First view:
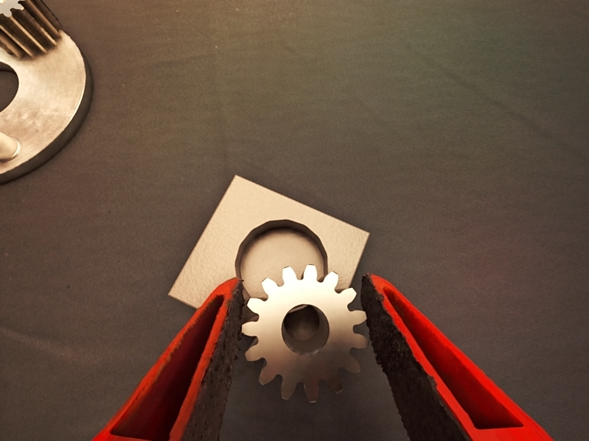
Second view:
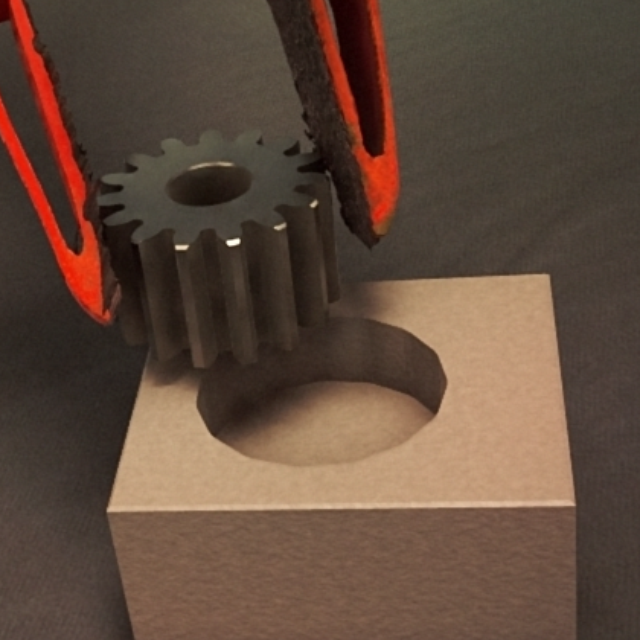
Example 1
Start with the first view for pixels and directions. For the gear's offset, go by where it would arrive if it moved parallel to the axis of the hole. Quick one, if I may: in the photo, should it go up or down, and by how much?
Up, 24 mm
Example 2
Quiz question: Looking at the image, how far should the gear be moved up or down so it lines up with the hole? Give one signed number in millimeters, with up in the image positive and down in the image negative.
+24 mm
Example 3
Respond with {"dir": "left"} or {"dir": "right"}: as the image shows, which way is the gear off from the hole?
{"dir": "right"}
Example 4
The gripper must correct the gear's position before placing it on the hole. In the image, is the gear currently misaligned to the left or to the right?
To the right
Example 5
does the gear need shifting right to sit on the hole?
no
